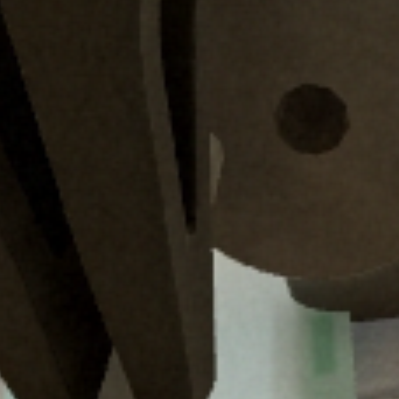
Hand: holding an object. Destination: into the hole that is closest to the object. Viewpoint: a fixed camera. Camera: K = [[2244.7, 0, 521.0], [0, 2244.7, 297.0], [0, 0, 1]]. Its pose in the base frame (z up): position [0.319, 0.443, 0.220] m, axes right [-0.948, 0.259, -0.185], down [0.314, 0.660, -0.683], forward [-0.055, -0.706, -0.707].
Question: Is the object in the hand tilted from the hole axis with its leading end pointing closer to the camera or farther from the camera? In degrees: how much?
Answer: Unclear from this view: somewhere between 35.0° closer and 21.0° farther. I'd look again from closer, or from another side.

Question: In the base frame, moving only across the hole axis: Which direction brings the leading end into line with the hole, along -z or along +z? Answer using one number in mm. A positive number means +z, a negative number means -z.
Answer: 0.1

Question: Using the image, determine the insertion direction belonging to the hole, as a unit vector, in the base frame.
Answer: [-0.13, -0.90, -0.42]

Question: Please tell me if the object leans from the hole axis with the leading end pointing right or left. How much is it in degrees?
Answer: Hard to tell from this view: somewhere between 50.0° left and 5.0° right. I'd look again from closer, or from another side.

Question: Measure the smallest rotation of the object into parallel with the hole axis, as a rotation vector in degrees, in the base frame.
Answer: [3, 0, 0]

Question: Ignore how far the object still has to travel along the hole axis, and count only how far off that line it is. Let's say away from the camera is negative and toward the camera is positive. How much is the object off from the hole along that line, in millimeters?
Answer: -6.4 mm
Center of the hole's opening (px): [311, 119]
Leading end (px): [198, 150]
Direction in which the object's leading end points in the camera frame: [-0.04, -0.40, 0.92]
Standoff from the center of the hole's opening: 1.9 mm
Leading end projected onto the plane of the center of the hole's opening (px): [200, 145]
